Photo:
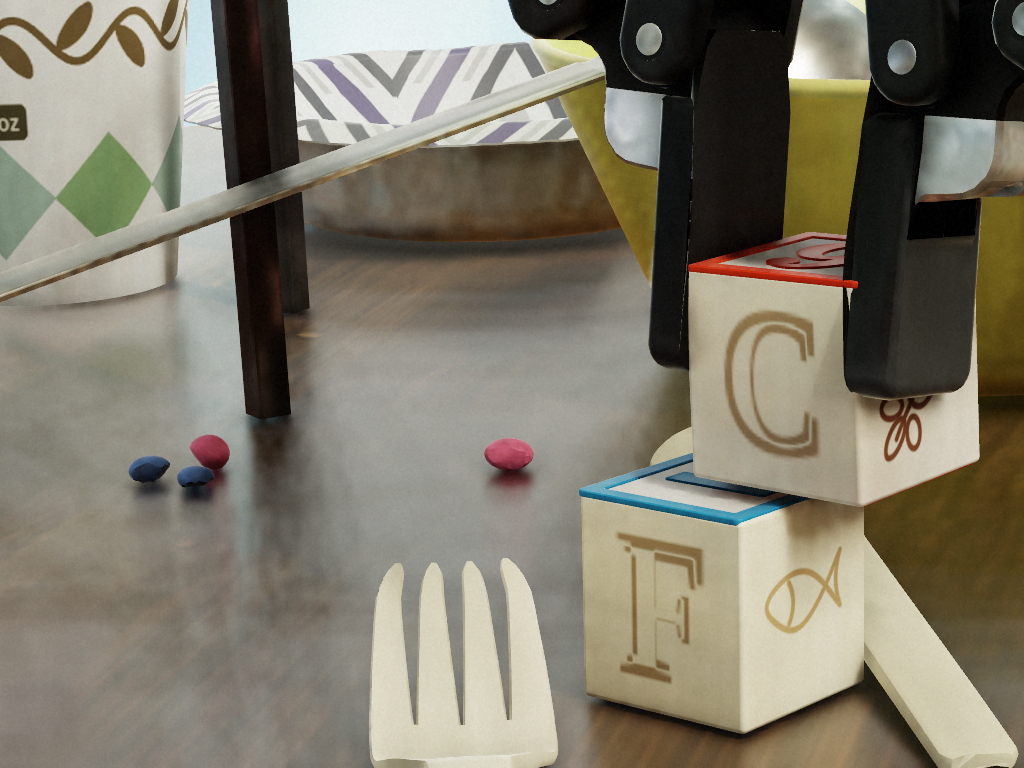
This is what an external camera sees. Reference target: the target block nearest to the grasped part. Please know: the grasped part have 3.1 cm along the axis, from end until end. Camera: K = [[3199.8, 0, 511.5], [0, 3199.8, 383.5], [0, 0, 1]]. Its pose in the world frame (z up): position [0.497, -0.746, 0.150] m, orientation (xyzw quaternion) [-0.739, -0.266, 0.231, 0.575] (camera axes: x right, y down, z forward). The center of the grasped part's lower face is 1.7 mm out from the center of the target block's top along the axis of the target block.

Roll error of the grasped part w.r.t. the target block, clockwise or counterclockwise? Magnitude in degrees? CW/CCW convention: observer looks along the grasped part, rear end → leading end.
counterclockwise, 1°
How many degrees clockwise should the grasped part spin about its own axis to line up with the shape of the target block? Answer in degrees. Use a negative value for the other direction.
1
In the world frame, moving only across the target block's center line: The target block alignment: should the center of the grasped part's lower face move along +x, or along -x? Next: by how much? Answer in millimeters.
-x, 13.4 mm
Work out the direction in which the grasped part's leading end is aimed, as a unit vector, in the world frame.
[0.00, 0.00, -1.00]
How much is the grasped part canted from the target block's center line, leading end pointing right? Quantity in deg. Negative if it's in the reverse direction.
0
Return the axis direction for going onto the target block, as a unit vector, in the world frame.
[0.00, 0.00, -1.00]
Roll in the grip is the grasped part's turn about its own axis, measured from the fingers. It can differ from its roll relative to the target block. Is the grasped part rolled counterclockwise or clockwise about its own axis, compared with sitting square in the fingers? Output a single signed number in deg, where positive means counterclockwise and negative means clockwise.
0
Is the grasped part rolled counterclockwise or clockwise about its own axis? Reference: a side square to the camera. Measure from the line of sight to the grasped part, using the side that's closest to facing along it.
clockwise
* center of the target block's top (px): (720, 482)
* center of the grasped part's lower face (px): (837, 469)
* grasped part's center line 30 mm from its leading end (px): (835, 258)
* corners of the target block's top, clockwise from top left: (575, 488), (699, 446), (865, 475), (743, 521)
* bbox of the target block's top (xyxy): [575, 446, 865, 521]
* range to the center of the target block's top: 44.9 cm
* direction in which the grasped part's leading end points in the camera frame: [0.03, 0.97, 0.23]
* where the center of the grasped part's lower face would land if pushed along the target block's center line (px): (837, 482)
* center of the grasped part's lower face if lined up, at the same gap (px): (720, 470)
